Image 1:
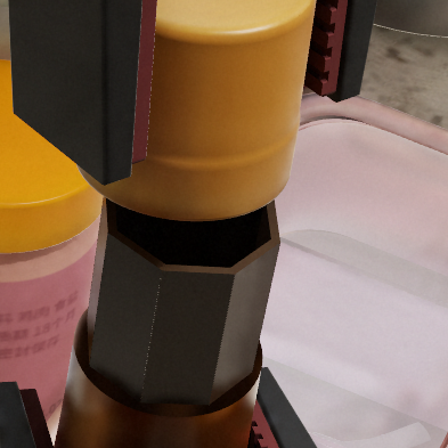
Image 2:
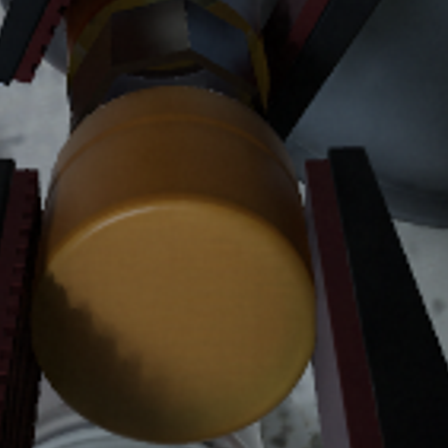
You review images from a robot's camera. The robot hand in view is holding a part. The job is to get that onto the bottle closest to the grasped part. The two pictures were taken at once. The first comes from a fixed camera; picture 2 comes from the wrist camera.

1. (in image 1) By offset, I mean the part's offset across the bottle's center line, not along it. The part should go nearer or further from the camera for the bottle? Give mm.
Nearer, 3 mm.
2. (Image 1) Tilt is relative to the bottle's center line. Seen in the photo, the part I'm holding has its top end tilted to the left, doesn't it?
Yes
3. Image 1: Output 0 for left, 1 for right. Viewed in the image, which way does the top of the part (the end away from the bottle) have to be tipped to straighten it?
1
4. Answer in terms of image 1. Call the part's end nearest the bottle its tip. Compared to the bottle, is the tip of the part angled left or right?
Right.
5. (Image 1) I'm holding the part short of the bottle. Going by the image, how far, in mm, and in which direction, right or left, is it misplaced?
3 mm, left
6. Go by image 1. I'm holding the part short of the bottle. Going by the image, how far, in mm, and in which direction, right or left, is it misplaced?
3 mm, left
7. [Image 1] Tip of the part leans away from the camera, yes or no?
No
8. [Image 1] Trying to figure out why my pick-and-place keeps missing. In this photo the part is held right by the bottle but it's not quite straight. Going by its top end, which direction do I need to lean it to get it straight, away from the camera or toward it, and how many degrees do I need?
Toward the camera, 6°
